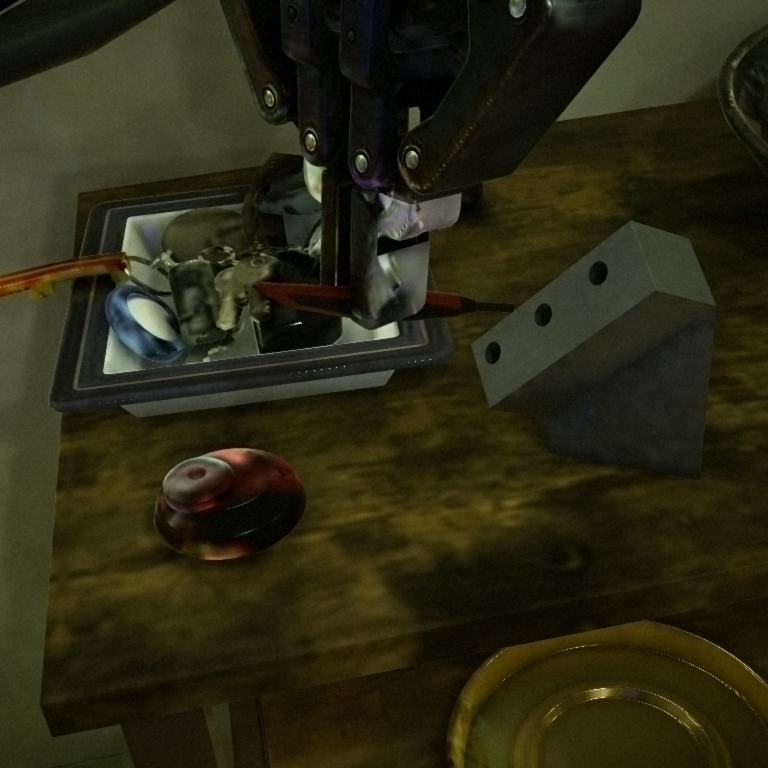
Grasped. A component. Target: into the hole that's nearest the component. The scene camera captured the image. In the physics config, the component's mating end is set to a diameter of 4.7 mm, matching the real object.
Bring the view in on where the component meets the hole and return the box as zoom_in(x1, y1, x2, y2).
zoom_in(450, 190, 680, 420)
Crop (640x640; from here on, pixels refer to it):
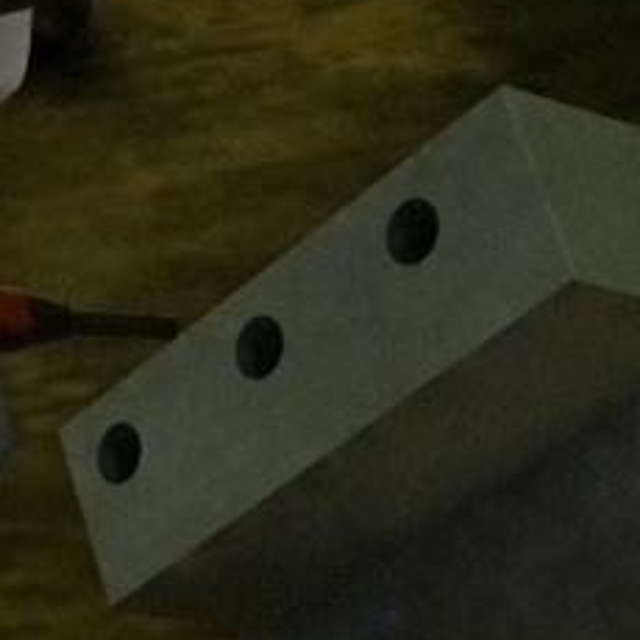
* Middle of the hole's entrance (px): [259, 347]
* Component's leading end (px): [169, 328]
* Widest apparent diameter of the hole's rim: 65 px
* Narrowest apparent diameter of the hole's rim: 46 px
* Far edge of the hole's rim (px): [236, 342]
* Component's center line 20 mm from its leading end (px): [36, 319]
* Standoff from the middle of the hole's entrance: 20 mm
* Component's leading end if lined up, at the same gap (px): [126, 318]
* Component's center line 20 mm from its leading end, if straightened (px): [29, 297]
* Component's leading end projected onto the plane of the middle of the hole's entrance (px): [302, 358]
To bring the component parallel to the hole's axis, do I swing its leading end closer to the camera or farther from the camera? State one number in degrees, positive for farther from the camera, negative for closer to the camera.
-4
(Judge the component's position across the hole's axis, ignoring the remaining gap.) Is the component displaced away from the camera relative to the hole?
No
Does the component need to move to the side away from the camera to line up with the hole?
Yes
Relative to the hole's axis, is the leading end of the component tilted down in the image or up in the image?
Up
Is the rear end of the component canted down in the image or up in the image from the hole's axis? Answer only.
Down
